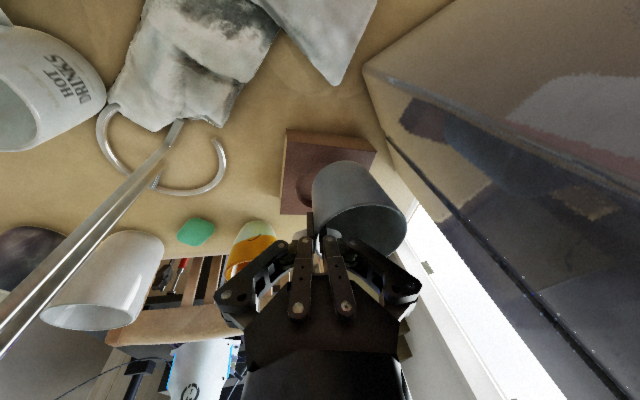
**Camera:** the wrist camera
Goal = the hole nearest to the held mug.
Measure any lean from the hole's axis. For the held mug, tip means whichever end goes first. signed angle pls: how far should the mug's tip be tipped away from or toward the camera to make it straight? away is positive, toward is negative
-5°

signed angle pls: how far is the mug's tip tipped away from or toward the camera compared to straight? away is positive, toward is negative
+5°

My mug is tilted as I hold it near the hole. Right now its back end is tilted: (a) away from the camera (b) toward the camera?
b

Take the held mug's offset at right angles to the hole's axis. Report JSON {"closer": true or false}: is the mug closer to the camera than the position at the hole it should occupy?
{"closer": true}

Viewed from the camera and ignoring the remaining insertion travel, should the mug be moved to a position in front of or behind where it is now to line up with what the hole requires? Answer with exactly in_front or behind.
behind

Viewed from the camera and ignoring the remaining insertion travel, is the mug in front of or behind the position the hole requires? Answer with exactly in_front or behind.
in_front

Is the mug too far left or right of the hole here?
right

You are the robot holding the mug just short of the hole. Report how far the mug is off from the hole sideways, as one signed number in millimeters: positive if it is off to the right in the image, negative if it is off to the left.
+22 mm

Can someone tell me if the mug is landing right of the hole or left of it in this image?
It's landing right of it.

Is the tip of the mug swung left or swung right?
It's swung right.

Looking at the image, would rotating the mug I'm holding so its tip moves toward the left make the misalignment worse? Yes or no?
No

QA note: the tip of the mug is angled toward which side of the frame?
Right
